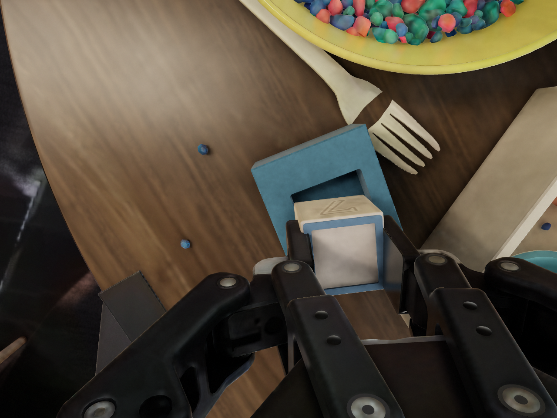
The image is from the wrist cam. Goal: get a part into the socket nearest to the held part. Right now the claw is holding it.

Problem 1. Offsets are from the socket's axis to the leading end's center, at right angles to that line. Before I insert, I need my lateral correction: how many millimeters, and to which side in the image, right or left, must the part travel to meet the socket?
3.8 mm, right
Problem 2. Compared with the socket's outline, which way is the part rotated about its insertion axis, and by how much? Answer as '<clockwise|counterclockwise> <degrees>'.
clockwise 15
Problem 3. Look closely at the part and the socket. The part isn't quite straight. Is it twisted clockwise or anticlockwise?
clockwise
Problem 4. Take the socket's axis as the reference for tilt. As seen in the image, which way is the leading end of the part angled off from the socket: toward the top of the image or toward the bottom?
top
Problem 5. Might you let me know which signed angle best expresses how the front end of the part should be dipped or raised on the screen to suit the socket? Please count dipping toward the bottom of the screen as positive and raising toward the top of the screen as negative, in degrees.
+3°
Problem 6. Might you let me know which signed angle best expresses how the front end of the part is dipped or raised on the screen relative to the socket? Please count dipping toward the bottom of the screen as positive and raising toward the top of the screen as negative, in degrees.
-3°
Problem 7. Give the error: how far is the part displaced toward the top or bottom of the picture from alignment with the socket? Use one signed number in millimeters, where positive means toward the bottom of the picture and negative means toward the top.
+4.6 mm
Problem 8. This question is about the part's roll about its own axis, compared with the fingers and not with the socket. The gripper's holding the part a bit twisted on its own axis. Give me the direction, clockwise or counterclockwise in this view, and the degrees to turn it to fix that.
Clockwise, 4°
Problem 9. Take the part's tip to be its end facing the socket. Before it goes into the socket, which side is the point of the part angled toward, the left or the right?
It's angled toward the left.
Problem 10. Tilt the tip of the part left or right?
Right
